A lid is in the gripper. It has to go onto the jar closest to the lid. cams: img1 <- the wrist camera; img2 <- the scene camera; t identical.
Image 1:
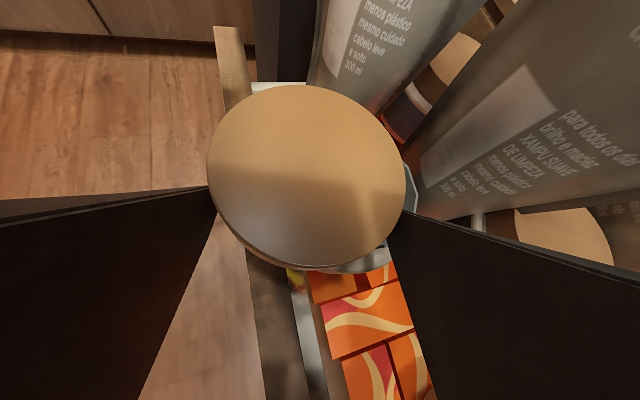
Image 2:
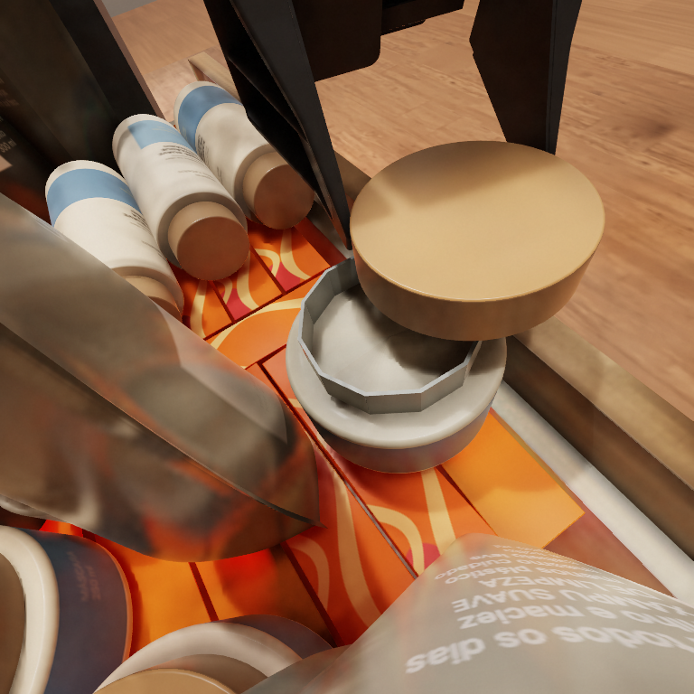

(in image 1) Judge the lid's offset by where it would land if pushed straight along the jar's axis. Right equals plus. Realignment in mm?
32 mm
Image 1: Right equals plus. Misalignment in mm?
-32 mm
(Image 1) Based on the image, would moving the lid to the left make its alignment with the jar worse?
Yes
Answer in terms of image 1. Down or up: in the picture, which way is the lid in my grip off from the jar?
down
